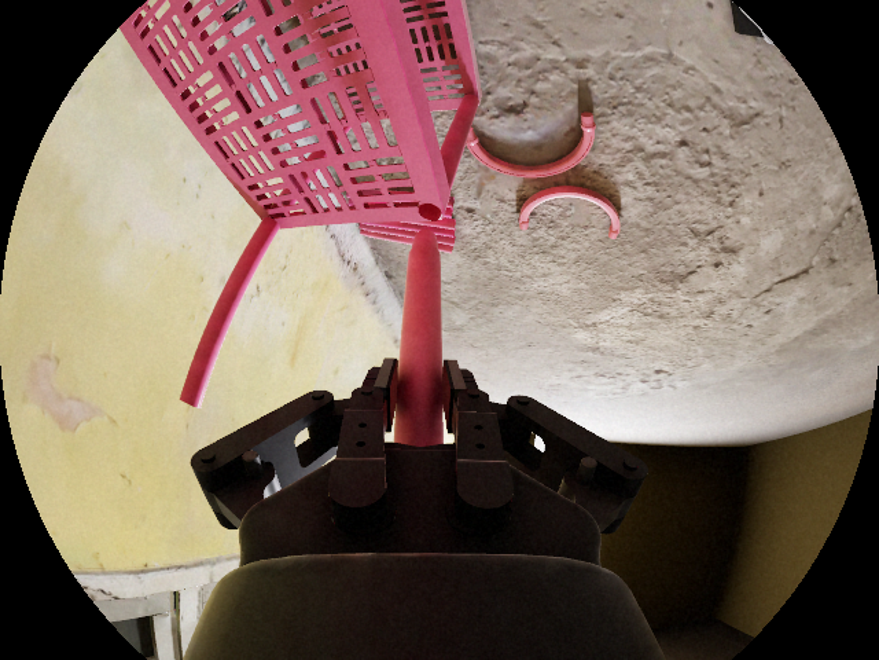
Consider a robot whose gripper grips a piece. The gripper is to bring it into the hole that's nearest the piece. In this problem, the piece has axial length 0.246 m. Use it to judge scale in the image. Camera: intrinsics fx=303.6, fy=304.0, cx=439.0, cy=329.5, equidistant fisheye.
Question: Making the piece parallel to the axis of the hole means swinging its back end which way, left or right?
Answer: Left
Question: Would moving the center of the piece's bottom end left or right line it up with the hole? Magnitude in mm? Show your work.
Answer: Leading end at (425, 238), hole at (429, 211)
Gap along the axis ≈ 30.8 mm
Pushed straight in, it lands at (433, 212)
Its miss has a component of 4.0 px right
Scale that way ≈ 1.13 px/mm
Offset = 4.0 / 1.13 = 3.5 mm
So: 3.5 mm left
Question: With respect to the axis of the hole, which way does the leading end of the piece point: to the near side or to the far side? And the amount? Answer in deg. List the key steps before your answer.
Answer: If it were straight, the piece would be seen about 52° from end-on
It's seen about 35° from end-on
Its back end leans 52 - 35 = 17° to the near side, so its leading end points to the far side
So: 17° to the far side
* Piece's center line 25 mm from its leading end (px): (424, 257)
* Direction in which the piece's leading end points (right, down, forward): [-0.01, -0.79, 0.61]
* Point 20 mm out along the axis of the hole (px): (424, 227)
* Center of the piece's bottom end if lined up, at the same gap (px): (421, 237)
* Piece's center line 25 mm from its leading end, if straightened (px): (417, 262)
